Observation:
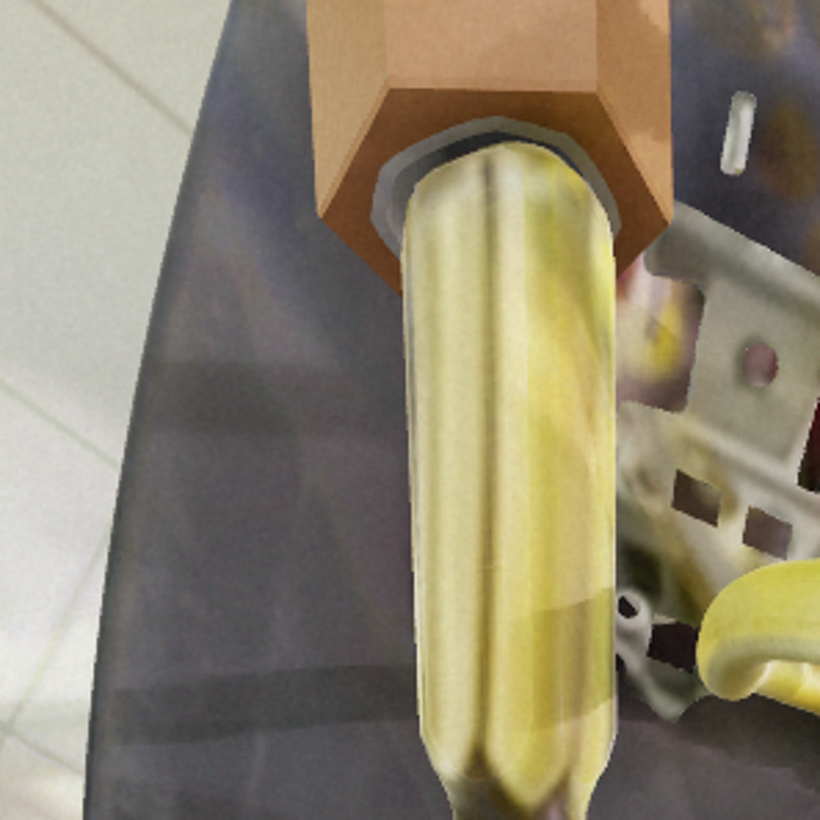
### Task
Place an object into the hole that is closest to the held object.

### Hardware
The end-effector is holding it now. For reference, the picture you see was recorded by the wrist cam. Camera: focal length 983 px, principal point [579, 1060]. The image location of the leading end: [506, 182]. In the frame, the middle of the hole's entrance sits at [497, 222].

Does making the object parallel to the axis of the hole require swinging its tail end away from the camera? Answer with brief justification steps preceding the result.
Leading end at [506, 182]
30 mm back along its center line: [515, 559]
If it were straight, that would be at [519, 549]
The difference has a component of 10.6 px away from the camera
At about 4.59 px/mm, that's 10.6 / 4.59 = 2.3 mm
Its tail end leans asin(2.3 / 30) = 4° that way, so its leading end points towards the camera
Final answer: No
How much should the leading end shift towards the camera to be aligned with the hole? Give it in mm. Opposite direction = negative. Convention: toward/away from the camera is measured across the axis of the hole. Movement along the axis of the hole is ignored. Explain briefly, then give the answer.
Leading end at [506, 182], hole at [497, 222]
Gap along the axis ≈ 0.2 mm
Pushed straight in, it lands at [506, 179]
Its miss has a component of 43.4 px towards the camera
Scale that way ≈ 8.74 px/mm
Offset = 43.4 / 8.74 = 5.0 mm
Final answer: -5.0
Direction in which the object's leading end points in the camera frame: [-0.01, -0.98, -0.18]
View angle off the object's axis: 58°
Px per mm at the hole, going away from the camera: 8.3
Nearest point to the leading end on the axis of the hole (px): [497, 225]
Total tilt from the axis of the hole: 4°
